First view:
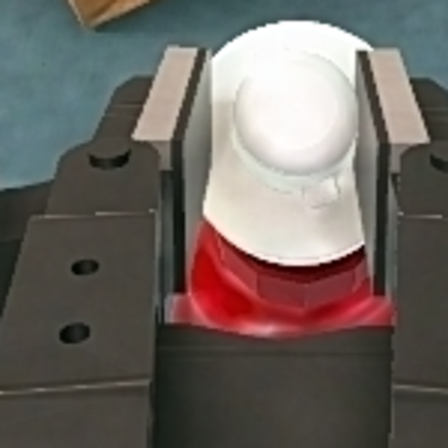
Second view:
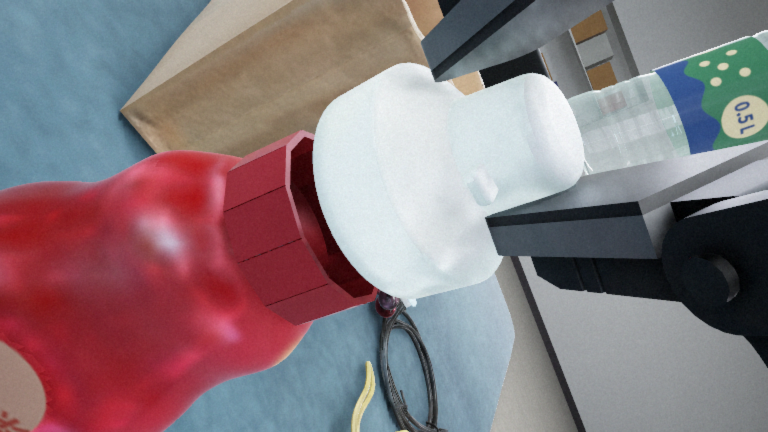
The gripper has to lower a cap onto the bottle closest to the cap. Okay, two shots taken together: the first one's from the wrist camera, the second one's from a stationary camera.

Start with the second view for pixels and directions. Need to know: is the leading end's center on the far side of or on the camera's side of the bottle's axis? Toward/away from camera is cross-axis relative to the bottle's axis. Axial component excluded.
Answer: Far side
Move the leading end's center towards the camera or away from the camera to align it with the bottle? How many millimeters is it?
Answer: 4 mm towards
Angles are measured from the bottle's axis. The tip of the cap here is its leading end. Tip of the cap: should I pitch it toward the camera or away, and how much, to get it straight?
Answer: Toward, 16°
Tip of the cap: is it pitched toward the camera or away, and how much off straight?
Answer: Away, 16°
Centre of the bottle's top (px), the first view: (300, 191)
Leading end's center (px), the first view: (298, 149)
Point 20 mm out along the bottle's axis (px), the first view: (299, 144)
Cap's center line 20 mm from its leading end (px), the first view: (296, 128)
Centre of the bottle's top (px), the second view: (339, 215)
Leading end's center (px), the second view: (389, 193)
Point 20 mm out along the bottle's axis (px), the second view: (432, 179)
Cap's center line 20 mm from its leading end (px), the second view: (477, 158)
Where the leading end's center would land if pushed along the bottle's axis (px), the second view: (345, 211)
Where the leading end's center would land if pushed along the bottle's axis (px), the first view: (299, 172)
